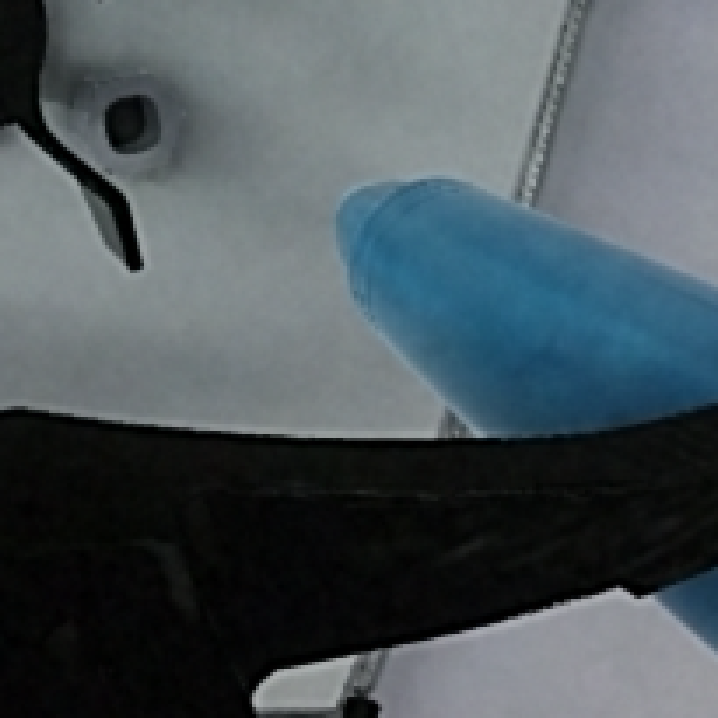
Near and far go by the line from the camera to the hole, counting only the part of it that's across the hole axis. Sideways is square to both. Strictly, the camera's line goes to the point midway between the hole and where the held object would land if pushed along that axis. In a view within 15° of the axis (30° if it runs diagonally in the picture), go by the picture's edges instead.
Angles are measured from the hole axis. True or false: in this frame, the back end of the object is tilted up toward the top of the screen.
False
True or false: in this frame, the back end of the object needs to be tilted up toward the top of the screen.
True
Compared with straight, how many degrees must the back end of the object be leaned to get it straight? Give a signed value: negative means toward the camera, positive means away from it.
+8.4°
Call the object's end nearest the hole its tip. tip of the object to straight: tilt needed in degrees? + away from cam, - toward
-8.4°
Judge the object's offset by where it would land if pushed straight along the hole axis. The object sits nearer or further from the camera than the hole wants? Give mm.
Nearer, 12.6 mm.
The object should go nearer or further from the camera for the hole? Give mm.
Further, 12.6 mm.
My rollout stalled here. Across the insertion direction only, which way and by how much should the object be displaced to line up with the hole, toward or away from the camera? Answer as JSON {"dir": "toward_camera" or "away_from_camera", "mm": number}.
{"dir": "away_from_camera", "mm": 12.6}
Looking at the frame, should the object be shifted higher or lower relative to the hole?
Lower
